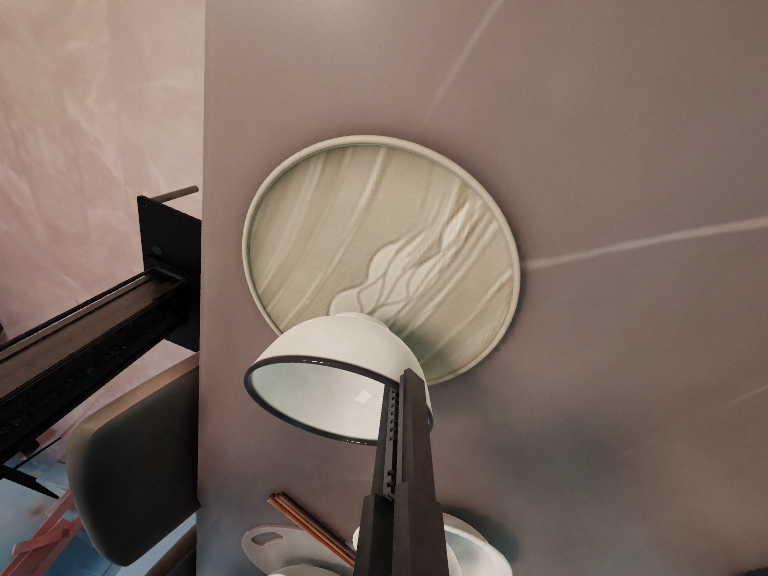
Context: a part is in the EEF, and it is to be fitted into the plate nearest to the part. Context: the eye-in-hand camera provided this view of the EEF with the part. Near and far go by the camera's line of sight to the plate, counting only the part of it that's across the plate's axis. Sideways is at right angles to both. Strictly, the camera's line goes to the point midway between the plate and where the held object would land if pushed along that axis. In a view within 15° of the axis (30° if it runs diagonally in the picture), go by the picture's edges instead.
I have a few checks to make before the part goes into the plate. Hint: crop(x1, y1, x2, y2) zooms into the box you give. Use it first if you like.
crop(150, 50, 600, 500)
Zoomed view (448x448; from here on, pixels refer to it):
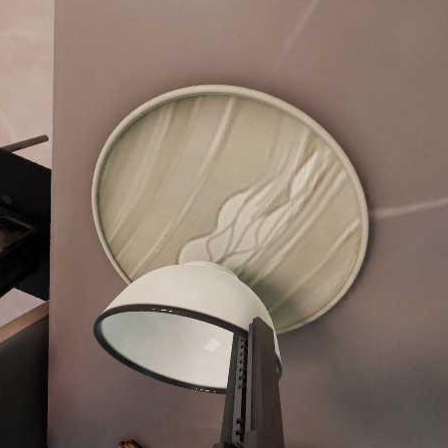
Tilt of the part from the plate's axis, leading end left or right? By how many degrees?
6° left
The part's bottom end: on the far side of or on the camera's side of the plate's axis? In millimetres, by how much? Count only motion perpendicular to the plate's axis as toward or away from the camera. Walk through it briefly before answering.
Leading end at (208, 281), plate at (219, 239)
Gap along the axis ≈ 15.7 mm
Pushed straight in, it lands at (214, 268)
Its miss has a component of 28.7 px away from the camera
Scale that way ≈ 1.07 px/mm
Offset = 28.7 / 1.07 = 26.8 mm
=> 26.8 mm to the far side
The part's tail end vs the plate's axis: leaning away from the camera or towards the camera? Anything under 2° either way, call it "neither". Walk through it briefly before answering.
Leading end at (208, 281)
50 mm back along its center line: (190, 346)
If it were straight, that would be at (186, 332)
The difference has a component of 13.4 px away from the camera
At about 1.06 px/mm, that's 13.4 / 1.06 = 12.6 mm
Its tail end leans asin(12.6 / 50) = 15° that way, so its leading end points towards the camera
=> Away
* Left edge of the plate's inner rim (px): (95, 183)
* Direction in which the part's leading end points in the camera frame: [0.18, -0.72, 0.67]
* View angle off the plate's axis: 34°
